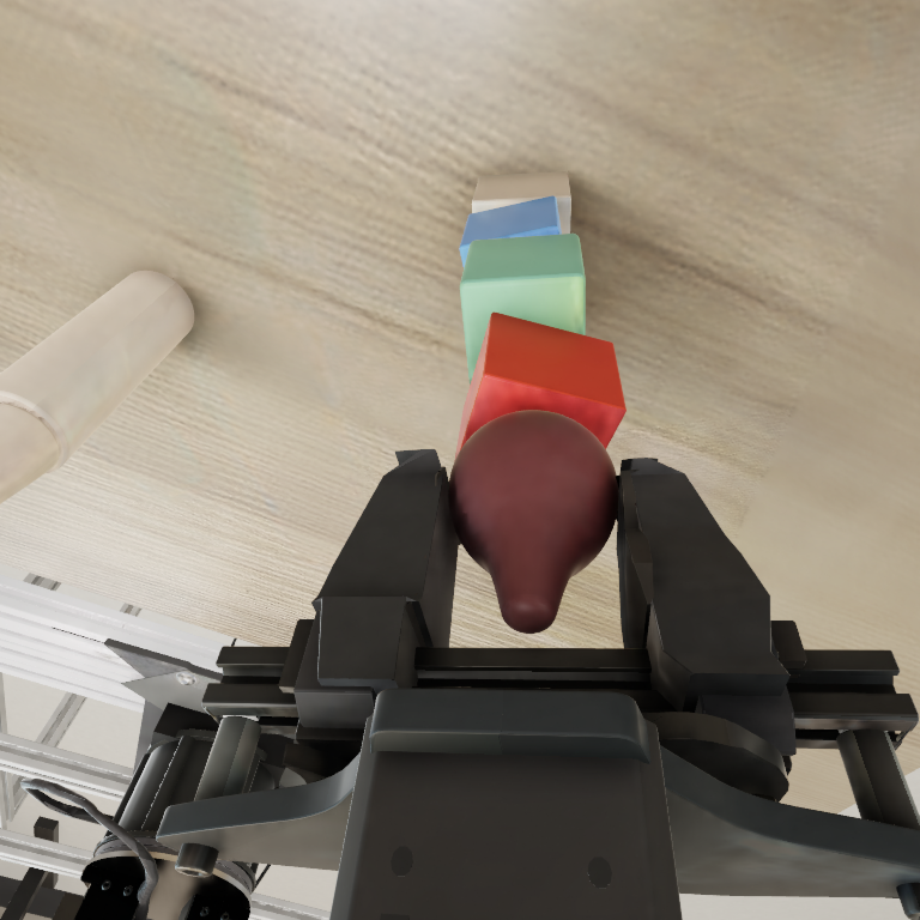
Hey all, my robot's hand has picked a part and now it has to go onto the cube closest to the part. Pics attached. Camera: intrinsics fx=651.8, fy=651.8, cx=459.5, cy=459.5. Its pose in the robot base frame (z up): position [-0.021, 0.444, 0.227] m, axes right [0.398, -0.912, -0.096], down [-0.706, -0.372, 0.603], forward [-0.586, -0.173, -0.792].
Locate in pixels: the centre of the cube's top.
(533,448)

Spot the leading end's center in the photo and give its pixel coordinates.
(533,468)

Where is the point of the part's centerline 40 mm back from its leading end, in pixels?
(528,618)

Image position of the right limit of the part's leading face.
(606,470)

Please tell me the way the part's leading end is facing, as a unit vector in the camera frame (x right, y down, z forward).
[0.11, -0.56, 0.82]

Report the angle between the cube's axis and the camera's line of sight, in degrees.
36°

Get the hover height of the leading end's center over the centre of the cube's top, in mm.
6.8 mm

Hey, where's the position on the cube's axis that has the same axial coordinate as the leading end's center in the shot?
(533,468)

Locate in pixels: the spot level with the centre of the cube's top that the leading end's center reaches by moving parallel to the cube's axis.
(533,449)

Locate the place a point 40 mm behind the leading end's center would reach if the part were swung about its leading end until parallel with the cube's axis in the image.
(531,626)

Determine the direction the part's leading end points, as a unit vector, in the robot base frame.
[-0.04, -0.03, -1.00]

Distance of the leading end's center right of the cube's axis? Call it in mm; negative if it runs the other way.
-0.1

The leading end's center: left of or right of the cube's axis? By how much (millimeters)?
Left, 0.1 mm

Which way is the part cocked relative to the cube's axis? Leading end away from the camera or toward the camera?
Away

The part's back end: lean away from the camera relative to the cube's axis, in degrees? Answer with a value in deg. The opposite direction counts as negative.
-3

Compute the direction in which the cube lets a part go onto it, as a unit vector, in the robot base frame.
[0.00, 0.00, -1.00]

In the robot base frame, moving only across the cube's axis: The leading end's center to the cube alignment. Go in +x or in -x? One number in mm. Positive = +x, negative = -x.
0.2
